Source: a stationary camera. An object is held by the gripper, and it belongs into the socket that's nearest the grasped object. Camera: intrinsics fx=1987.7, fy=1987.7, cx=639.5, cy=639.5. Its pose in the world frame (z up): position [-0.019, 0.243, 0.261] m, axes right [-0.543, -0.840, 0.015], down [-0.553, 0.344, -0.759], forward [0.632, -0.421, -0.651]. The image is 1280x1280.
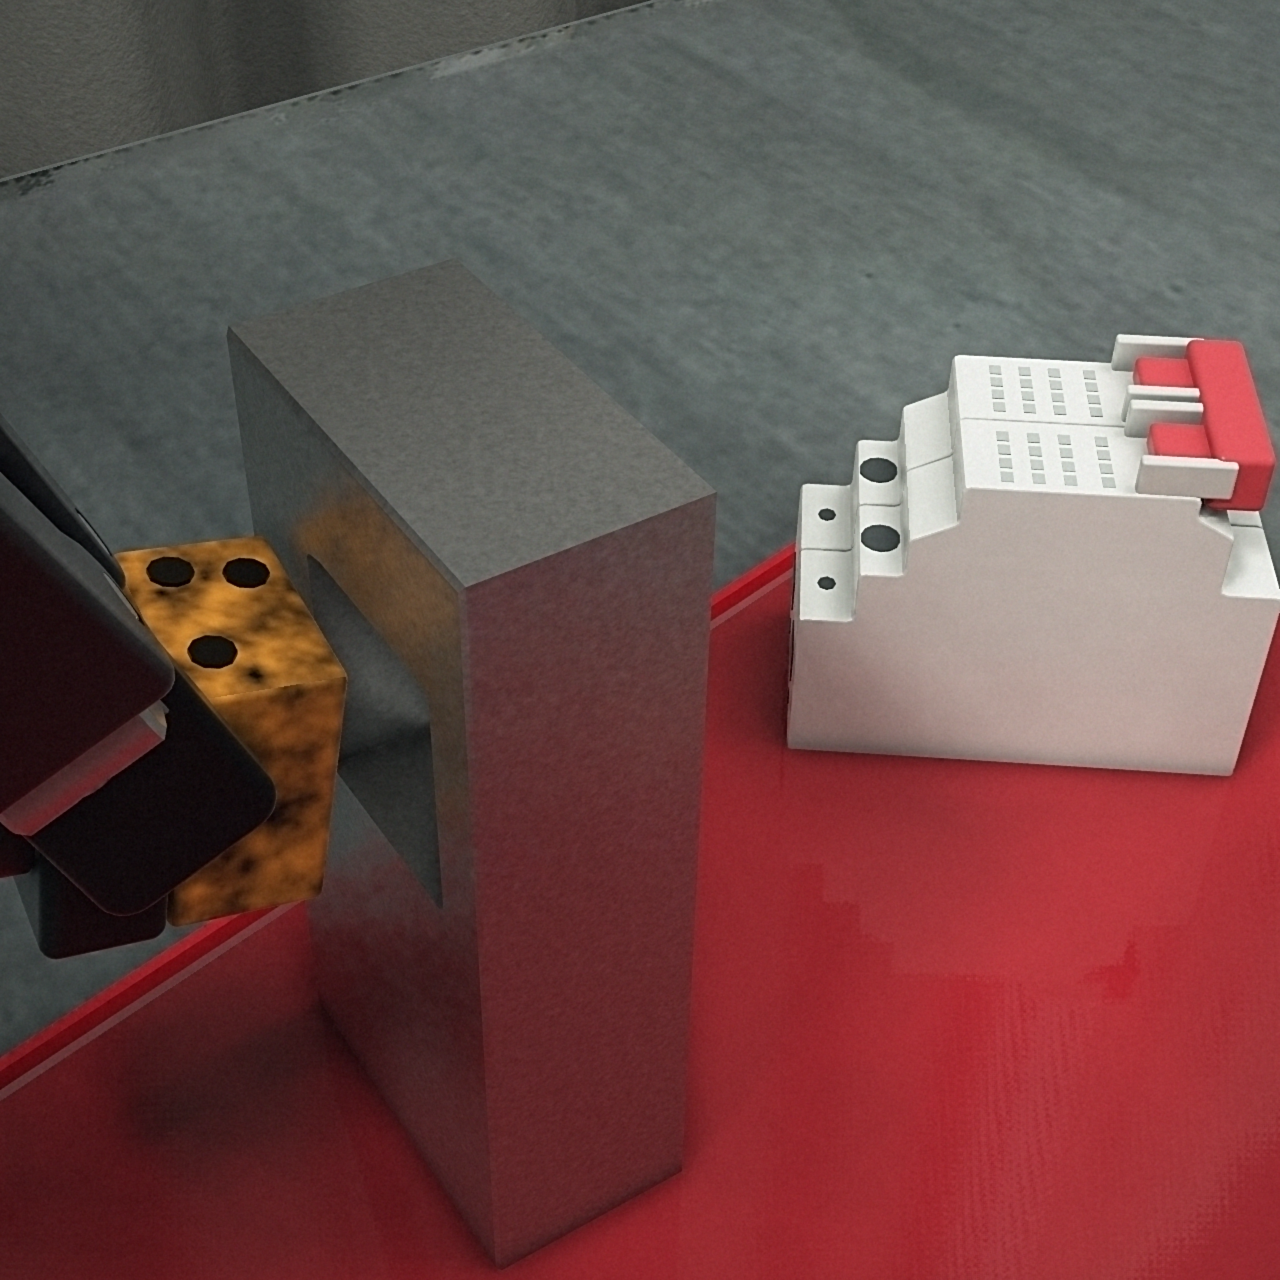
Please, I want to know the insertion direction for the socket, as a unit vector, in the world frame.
[0.00, -1.00, 0.00]
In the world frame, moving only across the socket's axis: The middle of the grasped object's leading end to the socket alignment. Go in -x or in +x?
-x
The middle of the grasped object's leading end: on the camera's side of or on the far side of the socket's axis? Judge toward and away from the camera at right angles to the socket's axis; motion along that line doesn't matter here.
Far side
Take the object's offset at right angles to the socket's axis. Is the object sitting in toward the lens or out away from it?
out
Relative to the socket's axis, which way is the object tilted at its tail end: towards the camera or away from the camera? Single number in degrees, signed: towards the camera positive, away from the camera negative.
3
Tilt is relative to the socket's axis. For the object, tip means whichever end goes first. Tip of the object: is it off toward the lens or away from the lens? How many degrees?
Away from the lens, 3°
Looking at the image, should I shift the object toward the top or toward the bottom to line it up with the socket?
Shift it toward the bottom of the image.
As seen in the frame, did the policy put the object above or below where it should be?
Above
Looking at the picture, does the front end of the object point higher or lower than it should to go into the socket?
lower
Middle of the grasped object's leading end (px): (295, 715)
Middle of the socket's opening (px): (375, 731)
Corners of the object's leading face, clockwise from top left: (265, 530), (352, 675), (325, 900), (247, 749)
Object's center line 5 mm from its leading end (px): (253, 722)
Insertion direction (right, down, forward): [0.84, -0.34, 0.42]
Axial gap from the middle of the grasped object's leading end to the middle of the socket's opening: 6 mm
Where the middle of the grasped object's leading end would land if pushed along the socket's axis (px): (340, 697)
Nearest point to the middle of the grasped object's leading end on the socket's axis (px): (329, 750)
